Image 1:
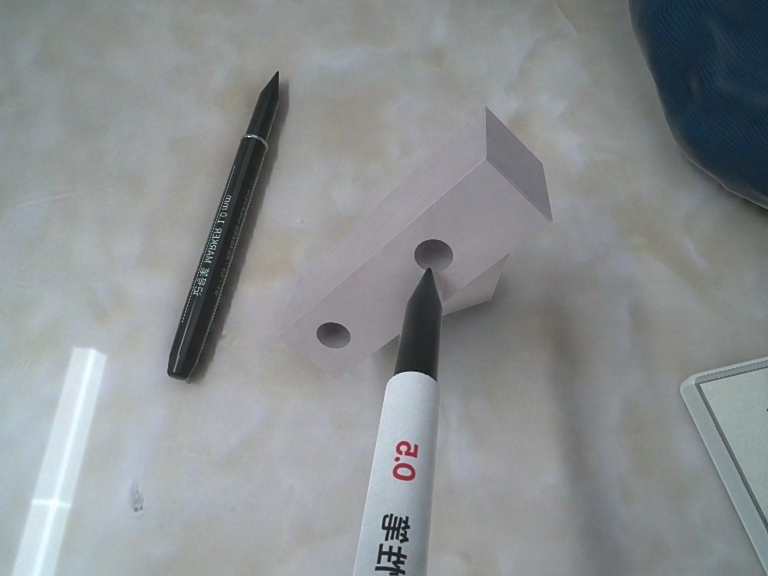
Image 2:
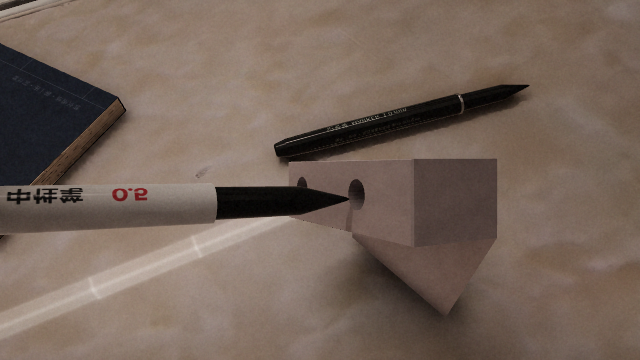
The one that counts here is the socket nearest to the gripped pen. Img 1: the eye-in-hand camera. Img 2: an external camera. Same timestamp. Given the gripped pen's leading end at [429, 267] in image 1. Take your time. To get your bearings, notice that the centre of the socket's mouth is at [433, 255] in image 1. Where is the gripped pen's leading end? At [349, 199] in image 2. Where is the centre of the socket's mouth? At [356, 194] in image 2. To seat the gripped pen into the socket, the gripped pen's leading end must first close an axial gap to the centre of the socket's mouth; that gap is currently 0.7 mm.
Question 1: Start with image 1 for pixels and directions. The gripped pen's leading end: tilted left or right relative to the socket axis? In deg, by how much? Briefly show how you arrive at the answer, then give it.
Leading end at [429, 267]
50 mm back along its center line: [408, 434]
If it were straight, that would be at [411, 436]
The difference has a component of 3.3 px left
At about 5.93 px/mm, that's 3.3 / 5.93 = 0.6 mm
Its tail end leans asin(0.6 / 50) = 1° that way, so its leading end points right
Answer: 1 deg right
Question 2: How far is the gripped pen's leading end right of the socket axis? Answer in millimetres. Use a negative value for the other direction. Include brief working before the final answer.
Leading end at [429, 267], socket at [433, 255]
Gap along the axis ≈ 0.7 mm
Pushed straight in, it lands at [429, 265]
Its miss has a component of 3.0 px left
Scale that way ≈ 4.34 px/mm
Offset = 3.0 / 4.34 = 0.7 mm
Answer: -0.7
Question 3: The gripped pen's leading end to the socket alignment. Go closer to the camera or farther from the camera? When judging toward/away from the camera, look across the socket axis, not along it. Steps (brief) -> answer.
Image 1: leading end at [429, 267], socket at [433, 255]
Image 2: leading end at [349, 199], socket at [356, 194]
Let g be the gap along the axis, d the offset away from image 1's camera, and s the offset to the right in image 1
s ≈ -0.7 mm
In image 1 it looks 2.8 mm out along the axis: 0.56 g + 0.83 d = 2.8
In image 2 it looks 2.1 mm out along the axis: 0.85 g + 0.43 d - 0.31 s = 2.1
Solving: g = 0.8 mm, d = 2.9 mm
Answer: closer
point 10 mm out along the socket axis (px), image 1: [431, 281]
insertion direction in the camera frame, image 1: [0.12, -0.60, 0.79]
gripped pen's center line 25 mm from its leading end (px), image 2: [268, 201]
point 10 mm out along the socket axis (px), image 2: [325, 196]
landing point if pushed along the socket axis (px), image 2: [351, 198]
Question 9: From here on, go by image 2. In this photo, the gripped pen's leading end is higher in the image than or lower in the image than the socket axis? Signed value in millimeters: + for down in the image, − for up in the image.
1.1
